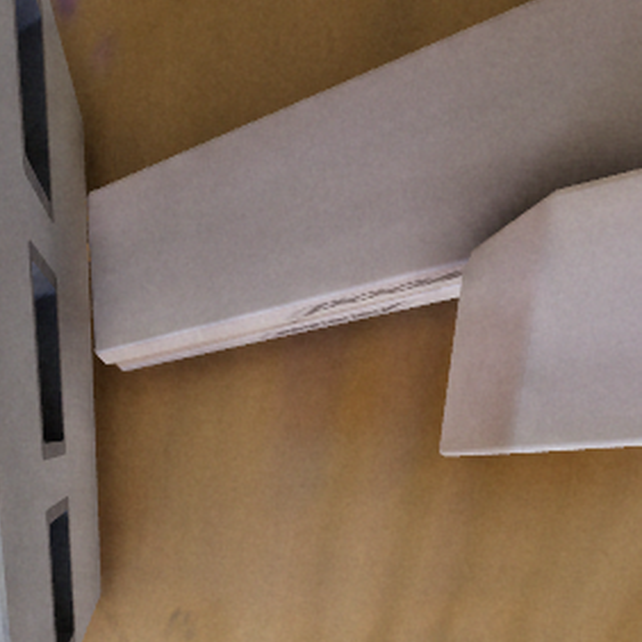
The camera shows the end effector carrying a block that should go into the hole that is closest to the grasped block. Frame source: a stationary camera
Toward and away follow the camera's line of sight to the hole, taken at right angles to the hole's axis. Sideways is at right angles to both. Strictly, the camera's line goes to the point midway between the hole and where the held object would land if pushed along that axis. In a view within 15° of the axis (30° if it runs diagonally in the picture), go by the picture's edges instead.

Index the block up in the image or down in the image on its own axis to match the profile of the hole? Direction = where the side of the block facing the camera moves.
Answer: down

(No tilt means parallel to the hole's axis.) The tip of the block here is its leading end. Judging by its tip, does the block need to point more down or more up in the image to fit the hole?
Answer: down

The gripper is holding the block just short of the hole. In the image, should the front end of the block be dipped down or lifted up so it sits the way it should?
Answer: down

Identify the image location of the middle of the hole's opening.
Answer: (50, 362)

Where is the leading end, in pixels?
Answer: (483, 345)

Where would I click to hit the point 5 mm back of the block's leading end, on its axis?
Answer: (555, 334)

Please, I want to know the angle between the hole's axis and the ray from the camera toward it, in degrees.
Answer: 78.1°

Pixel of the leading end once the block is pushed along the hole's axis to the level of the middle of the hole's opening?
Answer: (53, 416)
